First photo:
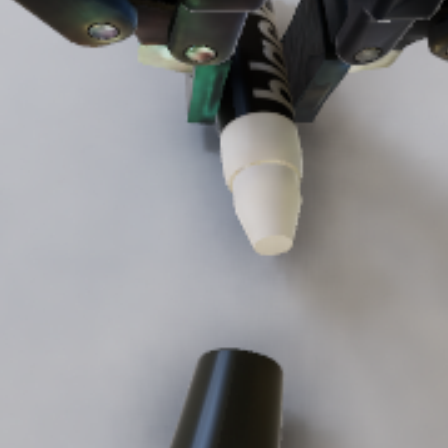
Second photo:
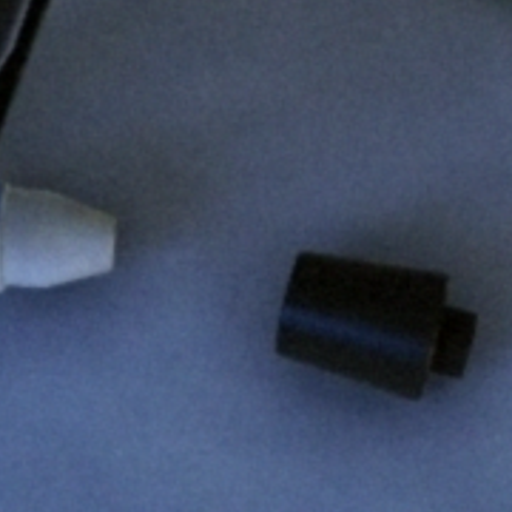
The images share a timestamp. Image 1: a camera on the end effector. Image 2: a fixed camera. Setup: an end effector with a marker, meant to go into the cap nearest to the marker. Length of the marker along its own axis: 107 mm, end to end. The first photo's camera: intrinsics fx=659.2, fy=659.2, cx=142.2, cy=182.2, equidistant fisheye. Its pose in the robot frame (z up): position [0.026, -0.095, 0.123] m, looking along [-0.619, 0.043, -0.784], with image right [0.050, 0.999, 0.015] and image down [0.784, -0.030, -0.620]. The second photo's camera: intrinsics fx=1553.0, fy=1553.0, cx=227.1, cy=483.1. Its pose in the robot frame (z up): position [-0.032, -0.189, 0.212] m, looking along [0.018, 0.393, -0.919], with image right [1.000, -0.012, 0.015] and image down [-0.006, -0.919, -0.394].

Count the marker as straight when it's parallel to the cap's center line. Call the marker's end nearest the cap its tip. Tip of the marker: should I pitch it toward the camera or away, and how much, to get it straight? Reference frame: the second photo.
Toward, 9°
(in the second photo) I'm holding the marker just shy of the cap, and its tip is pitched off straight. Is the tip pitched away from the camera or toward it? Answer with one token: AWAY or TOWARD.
AWAY
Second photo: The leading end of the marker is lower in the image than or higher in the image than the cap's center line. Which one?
higher
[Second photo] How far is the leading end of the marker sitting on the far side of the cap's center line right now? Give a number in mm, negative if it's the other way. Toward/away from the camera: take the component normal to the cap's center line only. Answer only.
0.9
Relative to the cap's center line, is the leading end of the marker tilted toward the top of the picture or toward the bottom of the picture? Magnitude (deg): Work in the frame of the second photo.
up, 10°
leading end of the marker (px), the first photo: [273, 245]
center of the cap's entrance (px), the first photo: [240, 367]
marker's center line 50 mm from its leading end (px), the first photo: [249, 72]
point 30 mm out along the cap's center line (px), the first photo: [261, 236]
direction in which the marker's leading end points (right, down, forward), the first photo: [0.00, 0.81, -0.58]
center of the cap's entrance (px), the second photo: [288, 303]
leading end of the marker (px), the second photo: [113, 243]
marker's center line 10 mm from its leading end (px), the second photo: [46, 239]
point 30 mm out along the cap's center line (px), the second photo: [95, 256]
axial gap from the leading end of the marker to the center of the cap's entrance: 28.0 mm
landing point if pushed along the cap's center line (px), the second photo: [292, 286]
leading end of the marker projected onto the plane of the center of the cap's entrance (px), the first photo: [254, 369]
